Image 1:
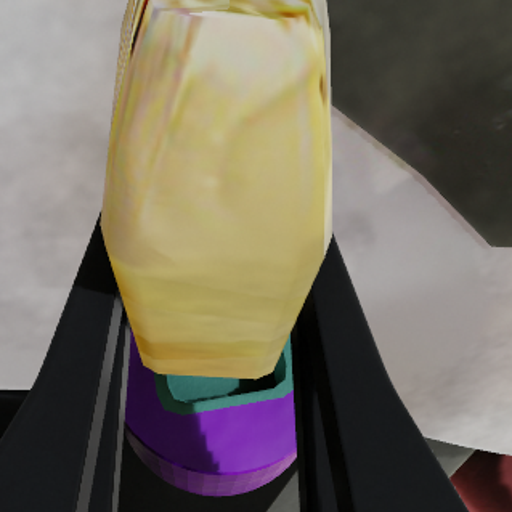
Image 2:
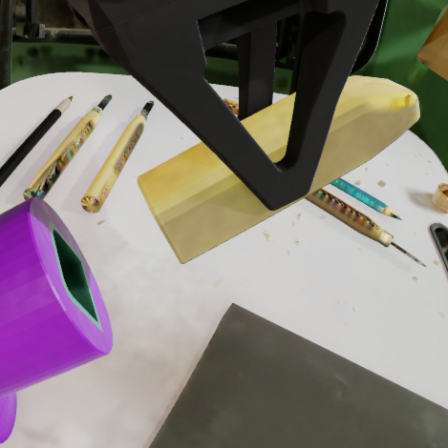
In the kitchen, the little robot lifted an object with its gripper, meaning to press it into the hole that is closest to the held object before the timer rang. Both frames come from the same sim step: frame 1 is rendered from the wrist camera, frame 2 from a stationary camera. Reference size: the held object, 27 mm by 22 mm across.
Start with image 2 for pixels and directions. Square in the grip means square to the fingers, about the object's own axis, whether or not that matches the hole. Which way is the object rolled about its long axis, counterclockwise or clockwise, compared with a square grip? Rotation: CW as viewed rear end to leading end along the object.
clockwise
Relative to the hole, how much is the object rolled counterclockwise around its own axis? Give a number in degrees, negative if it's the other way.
-13.0
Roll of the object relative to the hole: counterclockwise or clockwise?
clockwise
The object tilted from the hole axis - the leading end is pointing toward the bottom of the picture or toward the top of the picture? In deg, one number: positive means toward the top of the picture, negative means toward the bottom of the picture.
-2.4
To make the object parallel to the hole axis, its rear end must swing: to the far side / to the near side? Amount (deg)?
far side, 1.6 deg
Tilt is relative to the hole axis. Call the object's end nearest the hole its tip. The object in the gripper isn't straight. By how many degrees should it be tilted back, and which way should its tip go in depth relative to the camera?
1.6°, tip toward the camera
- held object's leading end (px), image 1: [210, 321]
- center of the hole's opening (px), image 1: [222, 347]
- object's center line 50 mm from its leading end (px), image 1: [214, 238]
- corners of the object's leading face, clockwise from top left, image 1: [146, 265], [278, 271], [277, 381], [138, 373]
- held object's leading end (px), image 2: [156, 217]
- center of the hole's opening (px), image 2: [74, 273]
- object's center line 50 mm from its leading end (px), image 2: [289, 145]
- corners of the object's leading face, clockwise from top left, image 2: [132, 173], [159, 220], [181, 265], [151, 215]
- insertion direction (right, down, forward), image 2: [-0.89, 0.44, 0.12]
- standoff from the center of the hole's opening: 31.9 mm
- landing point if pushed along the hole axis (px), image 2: [68, 260]
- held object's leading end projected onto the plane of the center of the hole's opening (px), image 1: [207, 360]
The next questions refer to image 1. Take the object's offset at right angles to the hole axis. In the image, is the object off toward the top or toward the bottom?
Bottom
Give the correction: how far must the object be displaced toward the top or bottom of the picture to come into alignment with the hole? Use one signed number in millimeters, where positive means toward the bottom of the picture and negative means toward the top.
-3.2 mm
